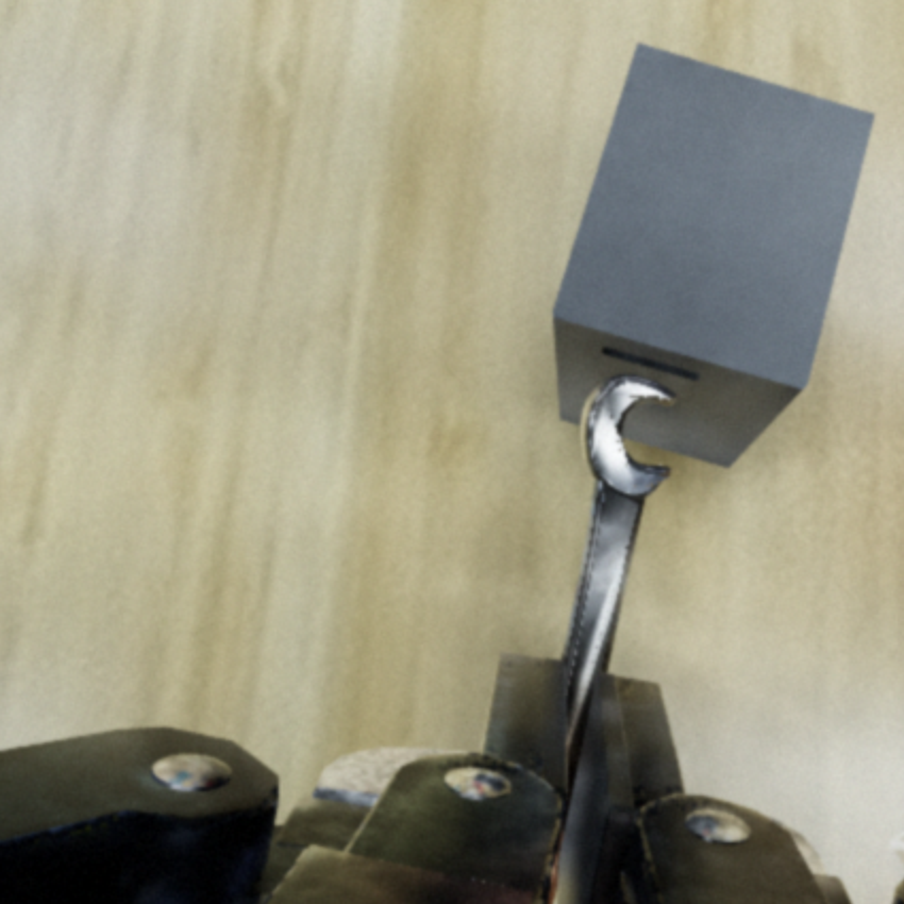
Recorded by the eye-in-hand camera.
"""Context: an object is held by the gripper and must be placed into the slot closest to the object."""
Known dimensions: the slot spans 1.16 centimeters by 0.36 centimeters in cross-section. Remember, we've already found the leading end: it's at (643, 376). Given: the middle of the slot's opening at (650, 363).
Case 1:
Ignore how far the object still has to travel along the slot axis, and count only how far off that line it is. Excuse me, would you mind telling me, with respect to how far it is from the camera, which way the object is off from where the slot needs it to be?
Too near the camera
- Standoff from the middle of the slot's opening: 2.5 mm
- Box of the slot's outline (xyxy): [601, 347, 700, 380]
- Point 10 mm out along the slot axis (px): (626, 447)
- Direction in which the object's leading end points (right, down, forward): [0.21, -0.98, -0.01]
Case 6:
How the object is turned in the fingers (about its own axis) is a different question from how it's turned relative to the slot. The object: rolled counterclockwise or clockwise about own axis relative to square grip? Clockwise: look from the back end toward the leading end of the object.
Clockwise
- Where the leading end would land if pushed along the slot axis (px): (649, 355)
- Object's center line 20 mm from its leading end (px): (605, 554)
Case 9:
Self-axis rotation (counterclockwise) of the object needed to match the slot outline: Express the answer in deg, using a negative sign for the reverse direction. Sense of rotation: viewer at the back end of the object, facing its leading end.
16.0
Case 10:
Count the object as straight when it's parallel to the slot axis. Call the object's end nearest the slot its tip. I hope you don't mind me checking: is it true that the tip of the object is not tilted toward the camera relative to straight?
No
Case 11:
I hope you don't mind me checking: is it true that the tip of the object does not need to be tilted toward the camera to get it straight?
Yes
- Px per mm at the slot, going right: 8.8
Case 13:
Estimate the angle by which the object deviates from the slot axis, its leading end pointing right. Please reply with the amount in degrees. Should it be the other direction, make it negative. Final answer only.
-4.2
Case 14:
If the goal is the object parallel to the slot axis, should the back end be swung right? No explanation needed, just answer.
No
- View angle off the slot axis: 75.6°
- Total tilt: 15.2°
